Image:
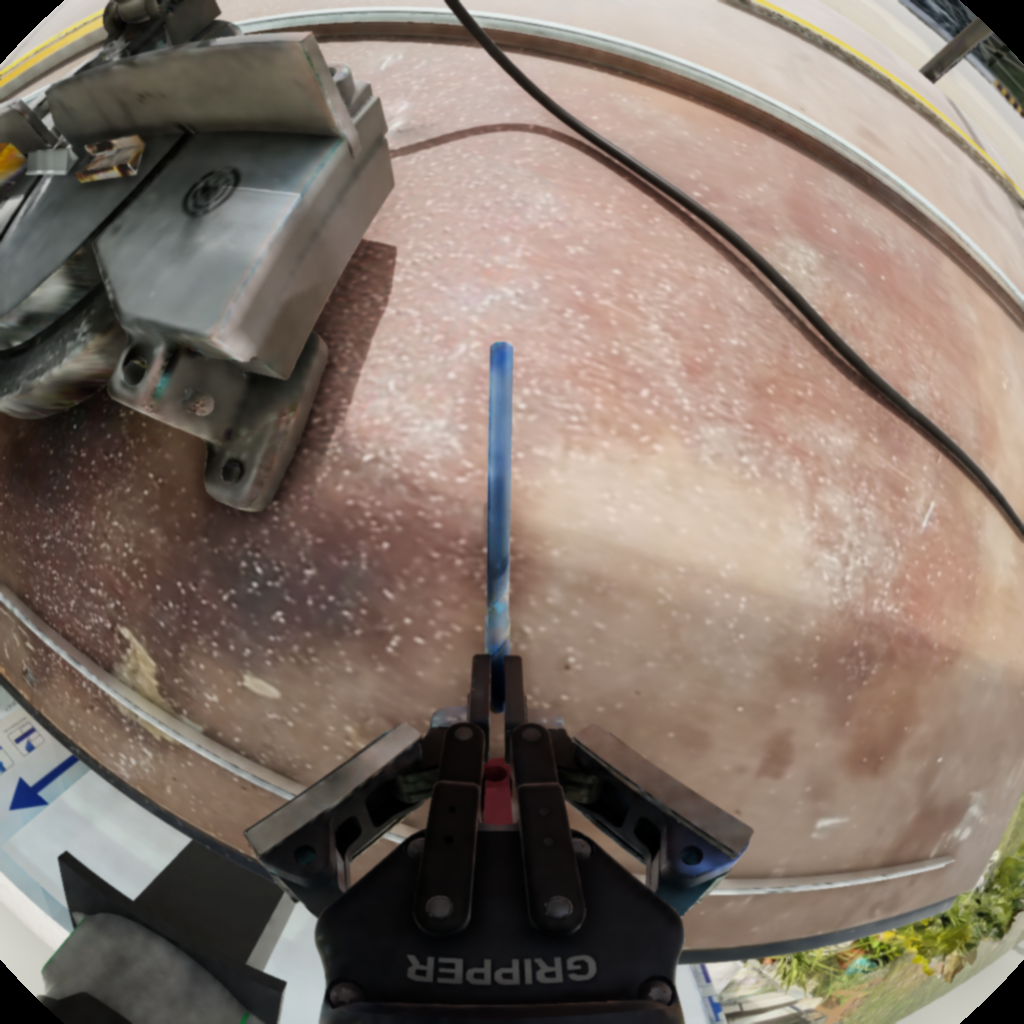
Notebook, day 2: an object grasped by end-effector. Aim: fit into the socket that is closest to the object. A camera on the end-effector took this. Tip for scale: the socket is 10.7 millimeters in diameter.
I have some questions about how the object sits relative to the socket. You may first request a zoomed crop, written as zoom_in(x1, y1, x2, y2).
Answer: zoom_in(400, 610, 600, 810)
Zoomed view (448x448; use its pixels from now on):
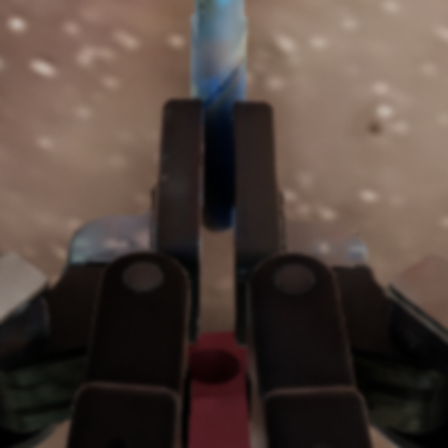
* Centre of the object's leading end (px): (217, 226)
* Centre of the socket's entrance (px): (212, 366)
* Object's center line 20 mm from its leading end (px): (218, 130)
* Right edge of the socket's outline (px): (240, 366)
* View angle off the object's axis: 56 degrees
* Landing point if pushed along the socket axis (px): (215, 360)
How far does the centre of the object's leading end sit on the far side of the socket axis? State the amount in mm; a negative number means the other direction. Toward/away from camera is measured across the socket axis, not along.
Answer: +1.9
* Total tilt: 1 degree
